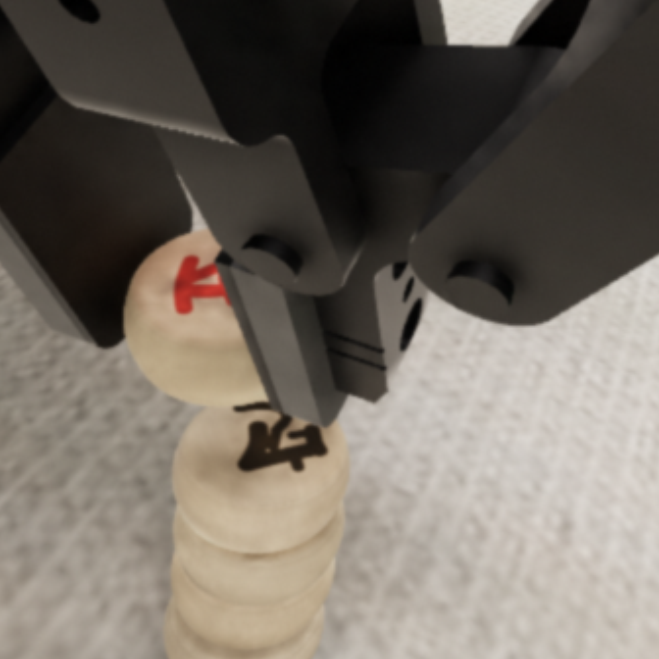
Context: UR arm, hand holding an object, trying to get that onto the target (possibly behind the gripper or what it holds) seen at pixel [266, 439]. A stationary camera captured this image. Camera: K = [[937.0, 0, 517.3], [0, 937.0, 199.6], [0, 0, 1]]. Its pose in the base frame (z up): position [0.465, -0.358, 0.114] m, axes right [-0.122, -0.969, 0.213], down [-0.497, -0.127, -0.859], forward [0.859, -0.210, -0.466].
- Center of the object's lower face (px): (232, 343)
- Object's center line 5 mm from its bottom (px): (230, 315)
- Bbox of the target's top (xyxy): [181, 385, 347, 501]
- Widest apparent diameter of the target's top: 165 px
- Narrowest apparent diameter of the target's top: 116 px
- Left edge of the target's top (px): (181, 436)
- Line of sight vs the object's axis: 45 degrees
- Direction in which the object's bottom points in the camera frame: [-0.15, 0.80, 0.58]
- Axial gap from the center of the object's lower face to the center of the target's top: 19.3 mm
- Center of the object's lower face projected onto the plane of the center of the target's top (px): (222, 450)
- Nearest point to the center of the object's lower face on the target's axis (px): (279, 334)
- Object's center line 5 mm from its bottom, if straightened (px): (234, 312)

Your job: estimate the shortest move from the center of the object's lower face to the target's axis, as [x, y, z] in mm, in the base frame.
[2.8, -5.8, 0.0]

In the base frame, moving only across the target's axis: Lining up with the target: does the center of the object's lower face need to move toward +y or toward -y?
-y

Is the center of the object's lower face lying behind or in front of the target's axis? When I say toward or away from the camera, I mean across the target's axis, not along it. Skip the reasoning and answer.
In front

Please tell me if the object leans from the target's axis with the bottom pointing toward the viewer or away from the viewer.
Away

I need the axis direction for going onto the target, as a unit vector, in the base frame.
[0.00, 0.00, -1.00]

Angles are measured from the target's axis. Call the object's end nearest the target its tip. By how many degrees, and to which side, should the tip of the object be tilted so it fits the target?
5° to the left

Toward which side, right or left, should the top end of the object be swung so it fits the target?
right

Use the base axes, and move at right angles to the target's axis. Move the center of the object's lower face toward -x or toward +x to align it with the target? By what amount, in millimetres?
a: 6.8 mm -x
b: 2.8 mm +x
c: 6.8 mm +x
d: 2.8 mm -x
b

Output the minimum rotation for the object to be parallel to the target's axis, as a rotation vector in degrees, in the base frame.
[5, 7, 0]
